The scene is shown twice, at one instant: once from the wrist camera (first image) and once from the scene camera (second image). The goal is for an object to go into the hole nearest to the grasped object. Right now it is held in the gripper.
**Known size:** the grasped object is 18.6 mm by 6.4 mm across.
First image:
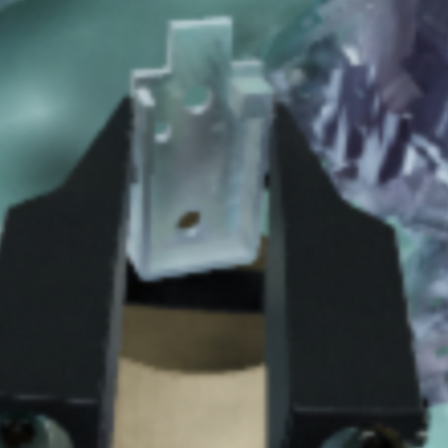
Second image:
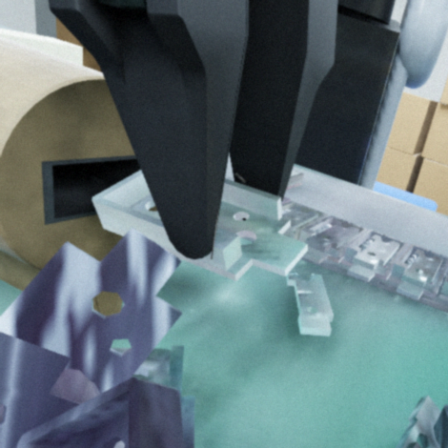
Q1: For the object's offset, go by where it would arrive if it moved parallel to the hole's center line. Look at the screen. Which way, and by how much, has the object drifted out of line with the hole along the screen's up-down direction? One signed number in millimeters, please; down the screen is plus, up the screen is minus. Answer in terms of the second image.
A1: -1.0 mm
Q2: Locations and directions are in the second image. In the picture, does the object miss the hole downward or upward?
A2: It misses upward in the picture.
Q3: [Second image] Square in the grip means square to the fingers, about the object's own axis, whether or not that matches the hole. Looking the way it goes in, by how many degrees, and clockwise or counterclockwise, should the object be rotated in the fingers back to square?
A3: It should be rotated 19.6° clockwise back to square.
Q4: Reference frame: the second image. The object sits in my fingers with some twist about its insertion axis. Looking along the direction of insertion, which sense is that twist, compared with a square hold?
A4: Counterclockwise
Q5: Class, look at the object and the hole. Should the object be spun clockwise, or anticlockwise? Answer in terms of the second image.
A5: clockwise
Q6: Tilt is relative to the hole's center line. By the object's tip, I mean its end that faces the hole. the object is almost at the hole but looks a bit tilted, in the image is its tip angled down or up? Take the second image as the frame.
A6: its tip is angled down.
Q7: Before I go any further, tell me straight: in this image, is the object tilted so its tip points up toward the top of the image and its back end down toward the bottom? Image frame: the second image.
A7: No
